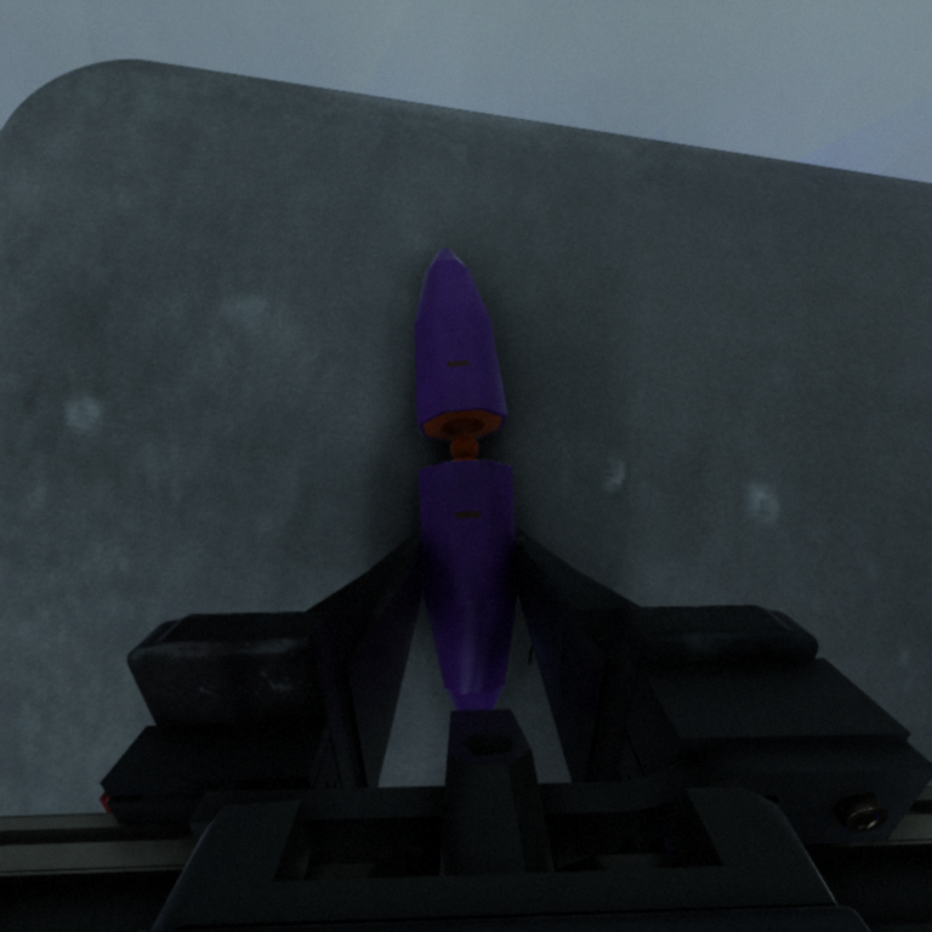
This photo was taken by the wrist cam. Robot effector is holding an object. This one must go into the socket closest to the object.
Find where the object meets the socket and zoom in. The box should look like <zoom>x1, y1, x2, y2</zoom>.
<zoom>390, 400, 530, 540</zoom>
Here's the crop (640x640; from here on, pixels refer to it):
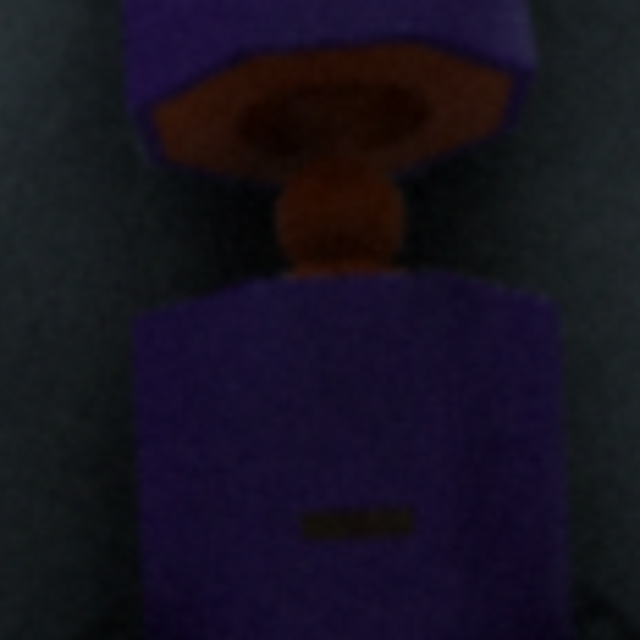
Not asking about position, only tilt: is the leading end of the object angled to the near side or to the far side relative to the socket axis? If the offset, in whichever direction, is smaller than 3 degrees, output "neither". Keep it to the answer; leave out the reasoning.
neither
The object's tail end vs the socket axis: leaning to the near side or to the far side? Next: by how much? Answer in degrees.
near side, 1.1 degrees
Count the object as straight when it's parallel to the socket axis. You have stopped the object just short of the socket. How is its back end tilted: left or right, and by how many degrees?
Left, 3.3°
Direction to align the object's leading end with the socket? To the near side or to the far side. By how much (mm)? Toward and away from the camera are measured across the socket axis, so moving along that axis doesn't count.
0 mm
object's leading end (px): [337, 158]
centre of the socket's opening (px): [333, 119]
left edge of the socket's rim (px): [237, 129]
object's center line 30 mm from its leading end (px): [352, 509]
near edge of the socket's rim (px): [329, 83]
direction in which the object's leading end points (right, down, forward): [-0.04, -0.97, 0.25]
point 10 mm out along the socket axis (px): [344, 231]
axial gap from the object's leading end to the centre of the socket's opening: 3 mm
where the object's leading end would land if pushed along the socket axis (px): [333, 120]
